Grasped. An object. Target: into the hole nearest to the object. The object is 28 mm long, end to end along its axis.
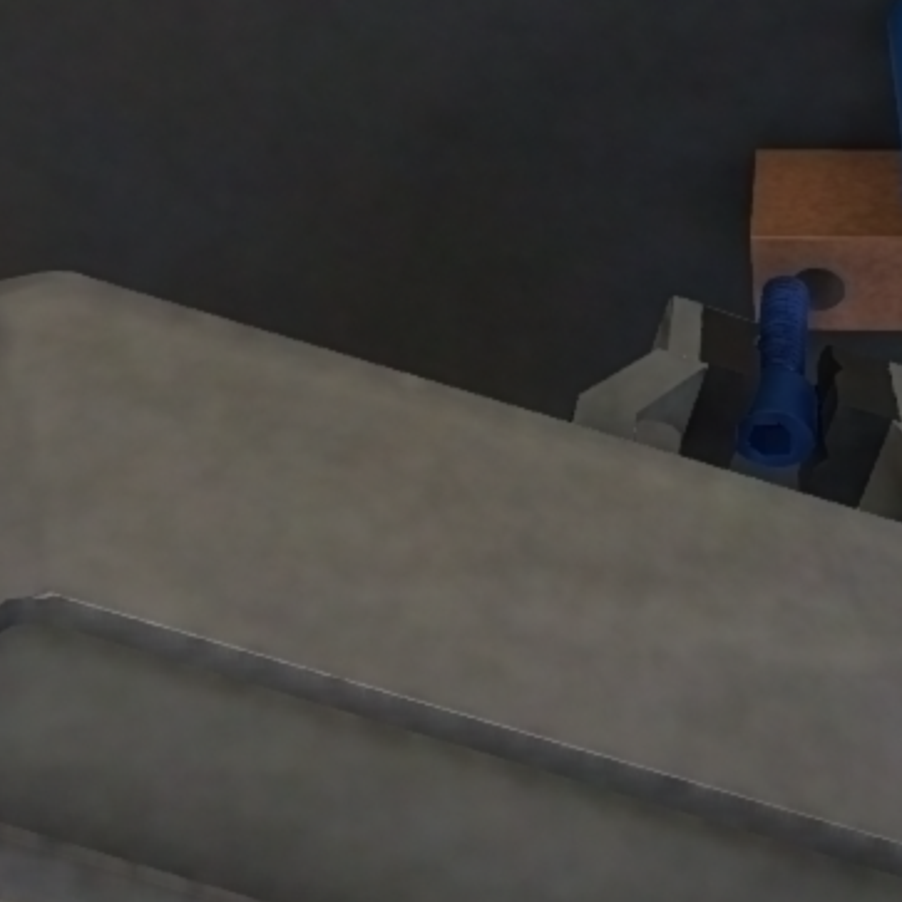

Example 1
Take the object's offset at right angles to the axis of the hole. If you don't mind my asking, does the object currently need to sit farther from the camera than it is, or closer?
farther
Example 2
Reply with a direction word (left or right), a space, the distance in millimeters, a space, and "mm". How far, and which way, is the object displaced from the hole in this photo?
left 5.4 mm
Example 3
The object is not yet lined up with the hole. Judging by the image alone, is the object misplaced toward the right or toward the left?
Toward the left
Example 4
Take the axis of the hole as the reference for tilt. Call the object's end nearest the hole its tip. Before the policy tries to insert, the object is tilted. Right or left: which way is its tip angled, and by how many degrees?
Right, 2 degrees
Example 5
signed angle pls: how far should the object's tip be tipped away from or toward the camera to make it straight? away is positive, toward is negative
+4°
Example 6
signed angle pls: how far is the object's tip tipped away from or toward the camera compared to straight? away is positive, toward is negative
-4°
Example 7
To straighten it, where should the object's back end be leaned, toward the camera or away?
It should be leaned toward the camera.
